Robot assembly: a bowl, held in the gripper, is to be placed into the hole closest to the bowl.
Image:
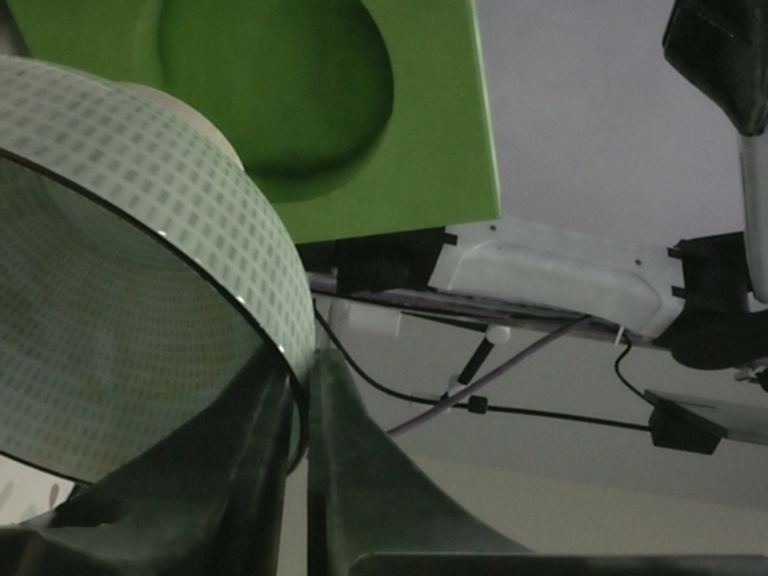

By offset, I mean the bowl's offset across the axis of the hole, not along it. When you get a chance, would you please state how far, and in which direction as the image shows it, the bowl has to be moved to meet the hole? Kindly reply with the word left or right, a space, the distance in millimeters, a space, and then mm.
right 11.0 mm

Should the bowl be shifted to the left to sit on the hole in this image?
No

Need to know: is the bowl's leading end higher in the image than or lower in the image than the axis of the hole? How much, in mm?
higher, 1.6 mm

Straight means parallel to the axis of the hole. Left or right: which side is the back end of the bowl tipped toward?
Left

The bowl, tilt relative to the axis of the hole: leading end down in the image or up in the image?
up

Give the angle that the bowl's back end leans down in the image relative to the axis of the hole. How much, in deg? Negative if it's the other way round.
13

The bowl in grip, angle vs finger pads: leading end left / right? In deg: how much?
right, 15 degrees

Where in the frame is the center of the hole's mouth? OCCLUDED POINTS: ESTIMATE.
(262, 86)

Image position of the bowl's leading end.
(155, 166)

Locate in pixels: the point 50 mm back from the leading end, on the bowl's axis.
(48, 324)

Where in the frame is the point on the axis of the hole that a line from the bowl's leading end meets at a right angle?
(200, 175)

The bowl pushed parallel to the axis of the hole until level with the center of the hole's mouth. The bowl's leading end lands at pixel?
(227, 80)

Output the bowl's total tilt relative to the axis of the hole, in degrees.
15 degrees
